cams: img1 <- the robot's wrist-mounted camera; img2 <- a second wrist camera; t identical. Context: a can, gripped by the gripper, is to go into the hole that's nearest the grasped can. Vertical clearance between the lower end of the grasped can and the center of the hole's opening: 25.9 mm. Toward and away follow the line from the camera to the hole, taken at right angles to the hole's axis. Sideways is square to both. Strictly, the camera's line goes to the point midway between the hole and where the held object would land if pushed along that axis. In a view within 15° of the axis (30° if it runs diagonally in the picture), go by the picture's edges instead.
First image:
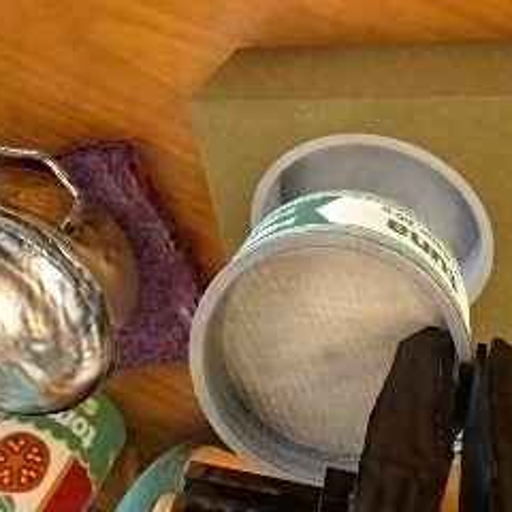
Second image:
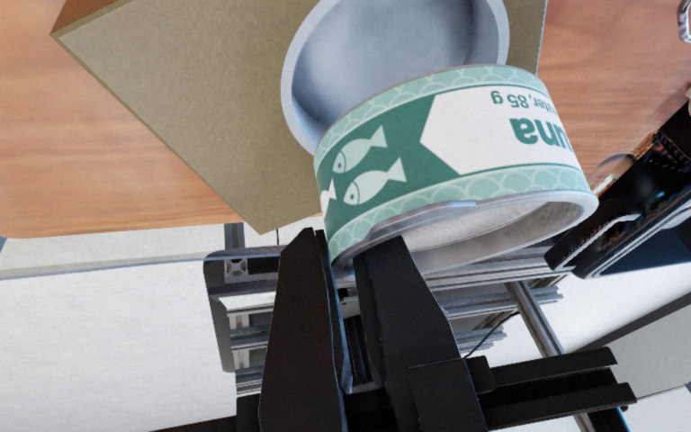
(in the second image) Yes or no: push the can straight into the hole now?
No. Swing the can's back end 9° right and 14° toward the camera, pivoting on its leading end. Then guide it straight in.
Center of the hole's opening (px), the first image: [368, 241]
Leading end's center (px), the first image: [348, 301]
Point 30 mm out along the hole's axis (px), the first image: [346, 313]
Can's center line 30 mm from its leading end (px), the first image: [328, 366]
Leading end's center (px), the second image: [423, 142]
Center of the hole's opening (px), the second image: [395, 89]
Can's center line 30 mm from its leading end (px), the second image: [453, 242]
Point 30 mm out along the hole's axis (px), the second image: [427, 152]
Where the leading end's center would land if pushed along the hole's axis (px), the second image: [396, 89]
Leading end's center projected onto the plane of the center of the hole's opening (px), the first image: [367, 241]
